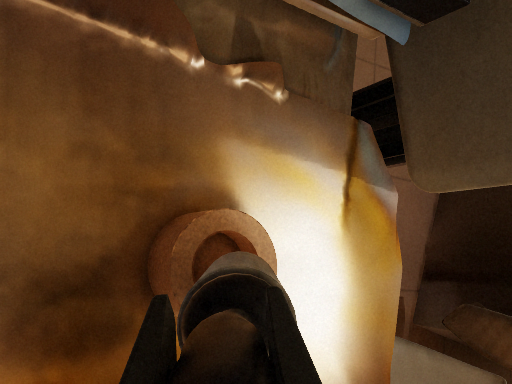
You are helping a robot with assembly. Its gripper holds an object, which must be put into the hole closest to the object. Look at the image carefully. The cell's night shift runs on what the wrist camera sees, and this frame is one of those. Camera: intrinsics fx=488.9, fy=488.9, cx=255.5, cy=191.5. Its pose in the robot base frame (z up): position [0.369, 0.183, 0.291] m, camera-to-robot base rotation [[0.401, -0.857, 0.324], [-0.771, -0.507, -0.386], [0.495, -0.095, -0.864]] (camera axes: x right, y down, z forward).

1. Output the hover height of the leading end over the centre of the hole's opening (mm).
14.0
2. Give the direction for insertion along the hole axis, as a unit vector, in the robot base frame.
[0.00, 0.00, -1.00]
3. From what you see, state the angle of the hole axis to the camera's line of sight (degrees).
26
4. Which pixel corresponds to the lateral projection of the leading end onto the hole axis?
(238, 269)
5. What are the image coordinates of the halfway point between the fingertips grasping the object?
(218, 300)
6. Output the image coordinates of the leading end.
(240, 290)
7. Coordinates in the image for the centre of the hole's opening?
(227, 268)
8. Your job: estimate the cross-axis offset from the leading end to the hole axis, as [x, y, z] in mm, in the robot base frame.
[9.4, 5.9, 0.0]
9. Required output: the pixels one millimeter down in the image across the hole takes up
1.8
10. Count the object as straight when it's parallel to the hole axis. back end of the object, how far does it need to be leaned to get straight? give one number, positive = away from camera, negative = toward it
+26°
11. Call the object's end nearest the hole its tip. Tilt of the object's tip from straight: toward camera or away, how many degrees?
Away, 26°
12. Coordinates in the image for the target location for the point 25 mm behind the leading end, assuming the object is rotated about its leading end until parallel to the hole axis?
(264, 294)
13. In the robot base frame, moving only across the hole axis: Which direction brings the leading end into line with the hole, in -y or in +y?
+y
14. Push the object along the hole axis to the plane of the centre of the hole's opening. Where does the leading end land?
(228, 288)
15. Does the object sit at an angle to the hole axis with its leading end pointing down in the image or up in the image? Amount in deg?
7 degrees up
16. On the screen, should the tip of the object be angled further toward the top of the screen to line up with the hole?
No
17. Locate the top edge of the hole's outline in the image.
(232, 230)
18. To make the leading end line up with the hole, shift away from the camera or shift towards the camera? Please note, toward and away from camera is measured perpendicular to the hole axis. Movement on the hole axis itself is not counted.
Towards
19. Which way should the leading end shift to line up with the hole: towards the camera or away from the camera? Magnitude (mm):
2.5 mm towards
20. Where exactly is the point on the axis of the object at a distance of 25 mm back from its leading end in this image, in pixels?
(240, 297)
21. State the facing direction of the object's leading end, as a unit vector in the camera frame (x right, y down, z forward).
[-0.05, 0.06, 1.00]
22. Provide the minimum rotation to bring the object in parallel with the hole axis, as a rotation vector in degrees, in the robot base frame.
[22, 15, 0]
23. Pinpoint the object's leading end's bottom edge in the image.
(235, 329)
